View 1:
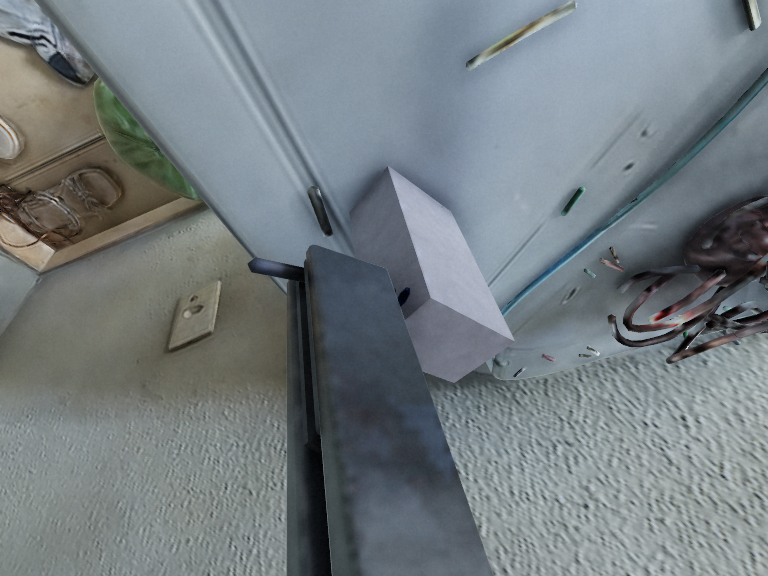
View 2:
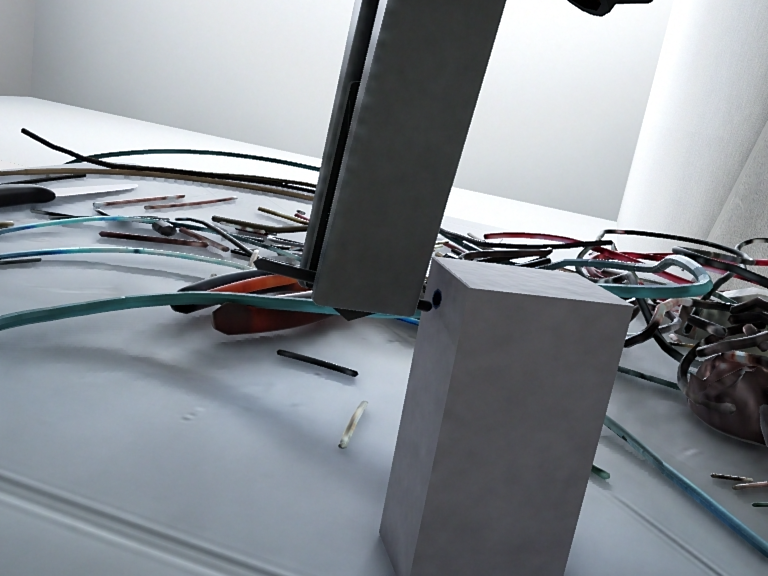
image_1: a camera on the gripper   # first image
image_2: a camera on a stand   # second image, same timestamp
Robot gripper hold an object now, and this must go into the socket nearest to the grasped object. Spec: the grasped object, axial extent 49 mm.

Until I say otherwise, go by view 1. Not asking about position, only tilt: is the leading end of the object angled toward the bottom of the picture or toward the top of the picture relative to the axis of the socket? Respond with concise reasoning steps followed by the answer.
Leading end at (396, 294)
30 mm back along its center line: (313, 277)
If it were straight, that would be at (318, 256)
The difference has a component of 21.0 px toward the bottom of the picture
At about 3.5 px/mm, that's 21.0 / 3.5 = 6.0 mm
Its rear end leans asin(6.0 / 30) = 12° that way, so its leading end points toward the top of the picture
So: up
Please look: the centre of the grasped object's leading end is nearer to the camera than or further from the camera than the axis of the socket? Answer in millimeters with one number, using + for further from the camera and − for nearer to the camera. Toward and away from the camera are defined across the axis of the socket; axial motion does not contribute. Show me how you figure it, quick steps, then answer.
View 1: leading end at (396, 294), socket at (403, 297)
View 2: leading end at (432, 307), socket at (436, 298)
Let g be the gap along the axis, d the offset away from view 1's camera, and s the offset downward in view 1
s ≈ 0.2 mm
In view 1 it looks 2.5 mm out along the axis: 0.81 g + 0.58 d = 2.5
In view 2 it looks 2.4 mm across the axis (down is positive): 0.95 d - 0.33 s = 2.4
Solving: g = 1.2 mm, d = 2.6 mm
So: 2.6
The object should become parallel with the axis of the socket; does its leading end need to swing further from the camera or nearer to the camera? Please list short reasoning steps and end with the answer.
If it were straight, the object would be seen about 56° from end-on
It's seen about 53° from end-on
Its rear end leans 56 - 53 = 3° nearer to the camera, so its leading end points further from the camera
So: nearer
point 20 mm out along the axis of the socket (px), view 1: (354, 272)
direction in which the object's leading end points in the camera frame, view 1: [0.80, 0.17, 0.58]
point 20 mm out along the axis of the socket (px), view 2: (362, 291)
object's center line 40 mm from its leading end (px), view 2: (287, 270)
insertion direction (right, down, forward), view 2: [0.96, 0.10, 0.27]
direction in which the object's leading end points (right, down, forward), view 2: [0.88, 0.23, 0.42]
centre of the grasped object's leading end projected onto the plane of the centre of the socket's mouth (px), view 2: (437, 308)
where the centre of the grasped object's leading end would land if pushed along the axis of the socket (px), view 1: (398, 295)
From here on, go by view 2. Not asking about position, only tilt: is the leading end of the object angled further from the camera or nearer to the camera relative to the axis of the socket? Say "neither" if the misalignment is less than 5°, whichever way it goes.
further
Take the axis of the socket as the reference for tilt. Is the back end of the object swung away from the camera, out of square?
No
